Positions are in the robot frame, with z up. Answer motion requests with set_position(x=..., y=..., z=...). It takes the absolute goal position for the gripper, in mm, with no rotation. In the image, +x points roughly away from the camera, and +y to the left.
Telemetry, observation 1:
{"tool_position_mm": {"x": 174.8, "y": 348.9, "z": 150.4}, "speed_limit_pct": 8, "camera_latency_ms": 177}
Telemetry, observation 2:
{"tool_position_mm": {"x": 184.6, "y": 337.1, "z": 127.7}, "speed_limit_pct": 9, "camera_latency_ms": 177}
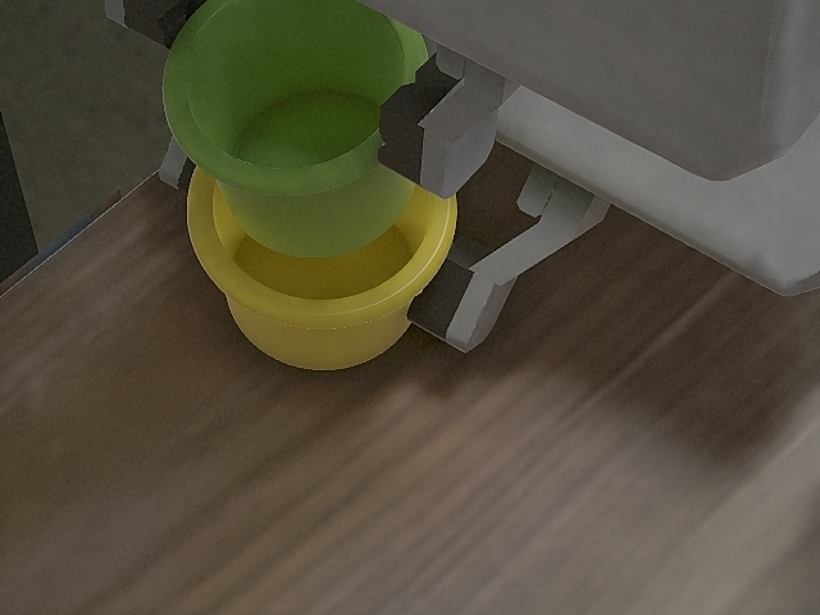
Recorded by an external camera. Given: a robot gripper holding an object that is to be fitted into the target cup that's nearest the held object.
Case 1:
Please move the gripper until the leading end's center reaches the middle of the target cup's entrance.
set_position(x=180.6, y=336.8, z=123.3)
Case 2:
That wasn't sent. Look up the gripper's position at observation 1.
{"x": 174.8, "y": 348.9, "z": 150.4}
